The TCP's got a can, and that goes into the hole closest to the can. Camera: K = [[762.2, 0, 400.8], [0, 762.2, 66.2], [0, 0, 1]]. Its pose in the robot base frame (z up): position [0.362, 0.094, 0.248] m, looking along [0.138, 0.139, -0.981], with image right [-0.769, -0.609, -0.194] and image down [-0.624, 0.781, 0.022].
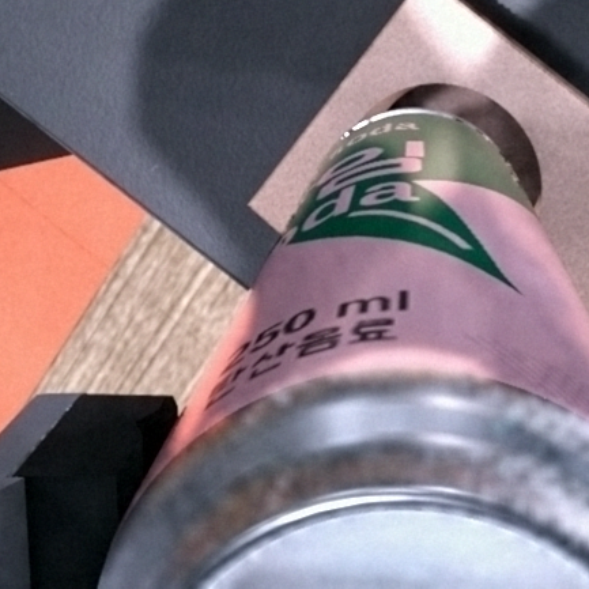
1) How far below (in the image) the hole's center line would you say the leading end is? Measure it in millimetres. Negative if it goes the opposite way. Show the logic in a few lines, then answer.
Leading end at [414, 211], hole at [437, 185]
Gap along the axis ≈ 14.1 mm
Pushed straight in, it lands at [424, 199]
Its miss has a component of 15.0 px toward the bottom of the picture
Scale that way ≈ 3.78 px/mm
Offset = 15.0 / 3.78 = 4.0 mm
Final answer: 4.0
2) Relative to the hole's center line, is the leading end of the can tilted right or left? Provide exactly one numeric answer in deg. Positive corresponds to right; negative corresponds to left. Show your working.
Leading end at [414, 211]
50 mm back along its center line: [413, 292]
If it were straight, that would be at [365, 268]
The difference has a component of 46.6 px right
At about 5.41 px/mm, that's 46.6 / 5.41 = 8.6 mm
Its tail end leans asin(8.6 / 50) = 10° that way, so its leading end points left
Final answer: -10
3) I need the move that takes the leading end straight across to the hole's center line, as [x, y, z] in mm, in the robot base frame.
[-0.4, -5.4, 0.0]
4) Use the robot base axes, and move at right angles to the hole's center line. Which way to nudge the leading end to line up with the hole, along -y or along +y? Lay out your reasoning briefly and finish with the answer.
Move right ≈ 3.7 mm, along [-0.78, -0.62, 0.00]
Move toward the bottom of the picture ≈ -4.0 mm, along [-0.62, 0.78, 0.00]
y: 3.7 × -0.62 + -4.0 × 0.78 = -5.4 mm
Final answer: -y
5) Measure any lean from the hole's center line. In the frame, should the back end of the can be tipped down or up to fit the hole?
up
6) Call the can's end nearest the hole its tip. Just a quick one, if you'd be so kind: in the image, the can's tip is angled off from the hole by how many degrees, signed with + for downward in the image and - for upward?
-5°
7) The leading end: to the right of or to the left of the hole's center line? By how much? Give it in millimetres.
Left, 3.7 mm
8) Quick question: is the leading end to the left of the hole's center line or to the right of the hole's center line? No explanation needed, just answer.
Left
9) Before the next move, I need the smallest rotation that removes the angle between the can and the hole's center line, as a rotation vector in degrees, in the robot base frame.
[-2, 11, 0]
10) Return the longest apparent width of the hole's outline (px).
207 px
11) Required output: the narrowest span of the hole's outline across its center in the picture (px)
199 px
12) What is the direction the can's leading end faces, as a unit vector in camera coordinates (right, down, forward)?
[0.02, -0.11, 0.99]
